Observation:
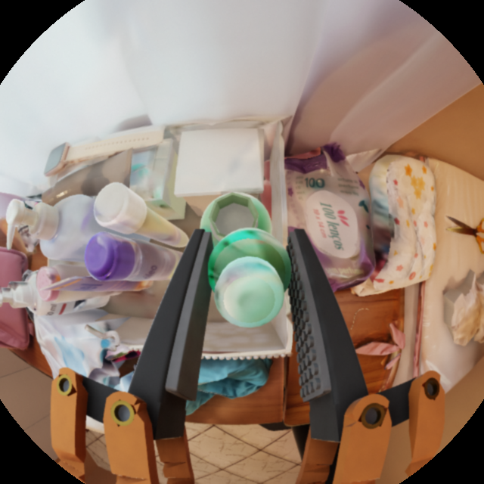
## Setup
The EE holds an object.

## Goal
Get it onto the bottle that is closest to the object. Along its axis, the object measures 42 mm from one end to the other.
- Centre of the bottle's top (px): [233, 215]
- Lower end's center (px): [249, 263]
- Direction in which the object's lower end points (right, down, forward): [0.04, -0.13, 0.99]
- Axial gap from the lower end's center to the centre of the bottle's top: 14.1 mm
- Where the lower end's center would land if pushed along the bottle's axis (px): [248, 264]
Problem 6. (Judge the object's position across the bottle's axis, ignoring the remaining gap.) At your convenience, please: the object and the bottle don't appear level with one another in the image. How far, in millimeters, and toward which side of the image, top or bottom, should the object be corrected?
Toward the top, 27.0 mm
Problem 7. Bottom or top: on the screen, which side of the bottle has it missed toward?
bottom
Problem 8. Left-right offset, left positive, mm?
-8.2 mm
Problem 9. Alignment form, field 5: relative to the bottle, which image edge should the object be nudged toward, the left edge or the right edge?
Left edge
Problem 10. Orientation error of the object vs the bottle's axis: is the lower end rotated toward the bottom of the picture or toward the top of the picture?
Up
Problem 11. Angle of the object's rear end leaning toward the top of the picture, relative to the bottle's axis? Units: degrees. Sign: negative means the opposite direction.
-15
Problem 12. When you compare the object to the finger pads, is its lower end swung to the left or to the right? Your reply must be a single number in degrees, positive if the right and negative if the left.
0
